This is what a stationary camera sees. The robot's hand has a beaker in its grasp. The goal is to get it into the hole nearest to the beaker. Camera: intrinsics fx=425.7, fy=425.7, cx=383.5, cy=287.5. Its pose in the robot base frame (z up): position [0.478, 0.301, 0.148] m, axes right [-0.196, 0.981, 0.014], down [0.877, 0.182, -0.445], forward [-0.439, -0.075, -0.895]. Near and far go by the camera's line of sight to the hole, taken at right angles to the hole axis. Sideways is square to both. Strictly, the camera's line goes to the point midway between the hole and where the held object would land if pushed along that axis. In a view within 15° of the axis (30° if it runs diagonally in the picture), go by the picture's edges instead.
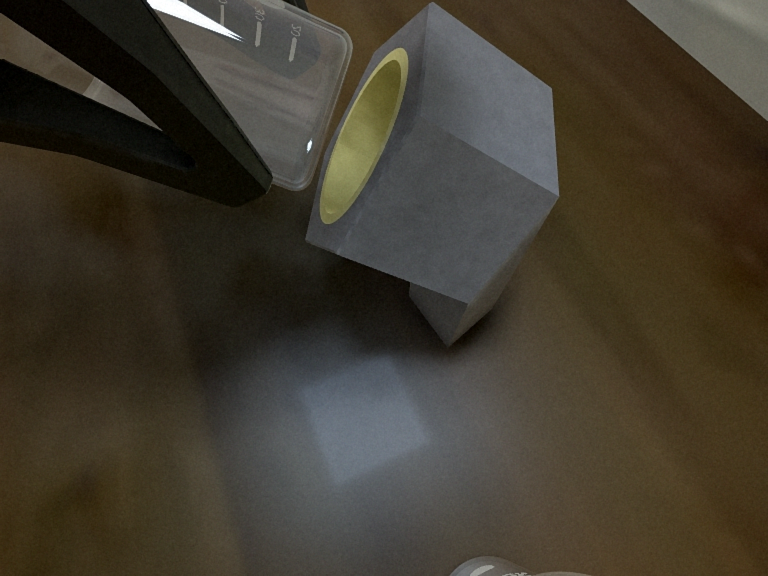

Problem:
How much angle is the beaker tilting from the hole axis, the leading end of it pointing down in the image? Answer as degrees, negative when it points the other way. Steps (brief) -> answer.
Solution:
Leading end at (331, 120)
30 mm back along its center line: (215, 72)
If it were straight, that would be at (214, 59)
The difference has a component of 11.2 px down in the image
At about 4.4 px/mm, that's 11.2 / 4.4 = 2.5 mm
Its back end leans asin(2.5 / 30) = 5° that way, so its leading end points up in the image
So: -5
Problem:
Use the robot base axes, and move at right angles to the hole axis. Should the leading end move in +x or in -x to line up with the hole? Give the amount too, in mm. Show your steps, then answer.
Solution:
Move down in the image ≈ 1.1 mm, along [0.71, -0.30, -0.63]
Move away from the camera ≈ 2.5 mm, along [-0.70, -0.41, -0.59]
x: 1.1 × 0.71 + 2.5 × -0.7 = -1.0 mm
So: -x, 1.0 mm
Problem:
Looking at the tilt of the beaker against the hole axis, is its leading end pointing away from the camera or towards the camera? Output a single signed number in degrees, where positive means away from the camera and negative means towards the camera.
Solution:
-11
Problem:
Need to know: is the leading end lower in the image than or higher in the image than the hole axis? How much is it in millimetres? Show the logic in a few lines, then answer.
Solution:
Leading end at (331, 120), hole at (357, 139)
Gap along the axis ≈ 9.1 mm
Pushed straight in, it lands at (361, 136)
Its miss has a component of 4.2 px up in the image
Scale that way ≈ 3.81 px/mm
Offset = 4.2 / 3.81 = 1.1 mm
So: Higher, 1.1 mm
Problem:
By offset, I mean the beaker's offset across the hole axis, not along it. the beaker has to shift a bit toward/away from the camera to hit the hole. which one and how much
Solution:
away, 2.5 mm
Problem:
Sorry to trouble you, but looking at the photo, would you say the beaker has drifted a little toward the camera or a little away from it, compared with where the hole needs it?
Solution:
toward
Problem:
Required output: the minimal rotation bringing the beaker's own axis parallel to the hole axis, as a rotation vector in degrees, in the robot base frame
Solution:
[-11, 1, 4]
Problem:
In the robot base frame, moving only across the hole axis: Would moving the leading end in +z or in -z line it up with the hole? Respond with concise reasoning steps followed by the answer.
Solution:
Move down in the image ≈ 1.1 mm, along [0.71, -0.30, -0.63]
Move away from the camera ≈ 2.5 mm, along [-0.70, -0.41, -0.59]
z: 1.1 × -0.63 + 2.5 × -0.59 = -2.2 mm
So: -z
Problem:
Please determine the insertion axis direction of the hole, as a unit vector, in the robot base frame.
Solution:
[-0.08, 0.86, -0.50]
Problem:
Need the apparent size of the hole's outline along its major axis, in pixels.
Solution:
166 px
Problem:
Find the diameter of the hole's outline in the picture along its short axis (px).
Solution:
41 px
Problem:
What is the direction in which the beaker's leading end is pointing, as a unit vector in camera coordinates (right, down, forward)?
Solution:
[0.93, 0.30, 0.23]
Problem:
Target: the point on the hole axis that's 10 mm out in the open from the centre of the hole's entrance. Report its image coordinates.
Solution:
(324, 122)
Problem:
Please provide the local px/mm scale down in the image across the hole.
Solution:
3.8
